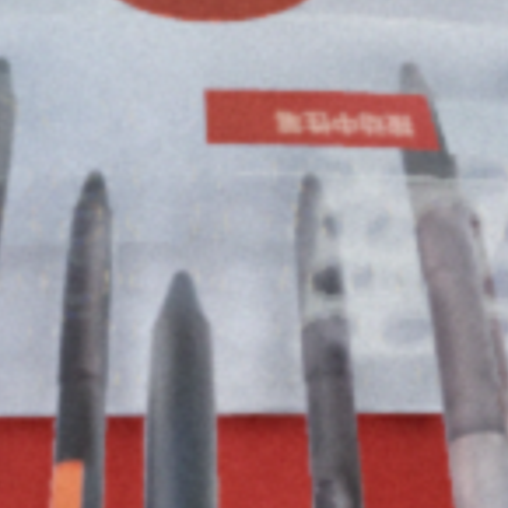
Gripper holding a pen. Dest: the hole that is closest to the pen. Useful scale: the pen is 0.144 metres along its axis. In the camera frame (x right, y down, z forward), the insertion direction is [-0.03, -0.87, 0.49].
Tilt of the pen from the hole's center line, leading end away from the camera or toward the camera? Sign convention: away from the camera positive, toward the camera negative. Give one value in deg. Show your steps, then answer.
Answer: Leading end at (181, 275)
30 mm back along its center line: (181, 412)
If it were straight, that would be at (184, 425)
The difference has a component of 11.8 px toward the camera
At about 3.25 px/mm, that's 11.8 / 3.25 = 3.6 mm
Its back end leans asin(3.6 / 30) = 7° that way, so its leading end points away from the camera
Answer: 7
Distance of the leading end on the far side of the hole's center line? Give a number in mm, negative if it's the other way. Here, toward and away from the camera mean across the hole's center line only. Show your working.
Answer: Leading end at (181, 275), hole at (163, 222)
Gap along the axis ≈ 9.1 mm
Pushed straight in, it lands at (181, 235)
Its miss has a component of 13.5 px away from the camera
Scale that way ≈ 3.72 px/mm
Offset = 13.5 / 3.72 = 3.6 mm
Answer: 3.6
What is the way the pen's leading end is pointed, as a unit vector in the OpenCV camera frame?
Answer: [-0.01, -0.80, 0.59]
